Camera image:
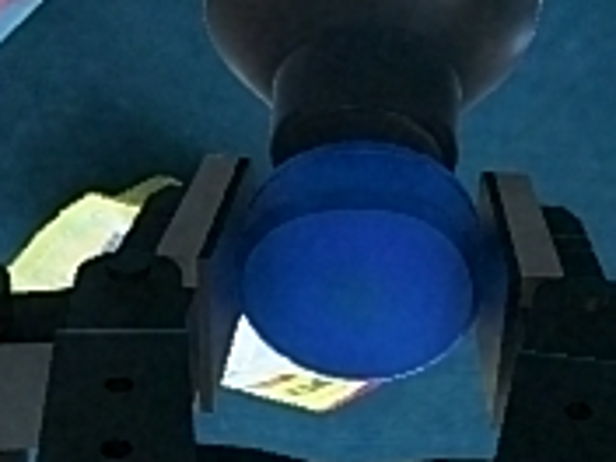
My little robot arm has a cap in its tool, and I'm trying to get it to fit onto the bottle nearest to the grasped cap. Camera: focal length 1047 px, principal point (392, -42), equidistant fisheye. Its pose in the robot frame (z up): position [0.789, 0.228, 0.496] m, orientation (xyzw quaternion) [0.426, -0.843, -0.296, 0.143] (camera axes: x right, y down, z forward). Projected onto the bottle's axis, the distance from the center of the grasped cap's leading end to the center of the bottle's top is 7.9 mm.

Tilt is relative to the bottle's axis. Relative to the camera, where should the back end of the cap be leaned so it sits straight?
Away from the camera

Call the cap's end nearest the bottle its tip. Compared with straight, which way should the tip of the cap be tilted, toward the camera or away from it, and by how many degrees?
Toward the camera, 22°

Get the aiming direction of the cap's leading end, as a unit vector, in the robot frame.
[-0.29, 0.23, -0.93]

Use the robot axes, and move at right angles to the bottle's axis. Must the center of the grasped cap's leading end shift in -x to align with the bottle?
No

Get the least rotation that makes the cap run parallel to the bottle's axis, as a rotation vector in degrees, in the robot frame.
[-14, -17, 0]

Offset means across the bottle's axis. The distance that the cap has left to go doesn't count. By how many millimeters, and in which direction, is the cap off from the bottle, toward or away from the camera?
7 mm away from the camera

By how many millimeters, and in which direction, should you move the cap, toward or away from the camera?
7 mm toward the camera
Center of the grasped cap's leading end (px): (362, 238)
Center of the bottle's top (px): (363, 167)
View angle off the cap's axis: 32°
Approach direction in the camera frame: [0.01, -0.62, 0.78]
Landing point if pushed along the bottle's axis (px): (363, 196)
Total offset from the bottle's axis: 7 mm
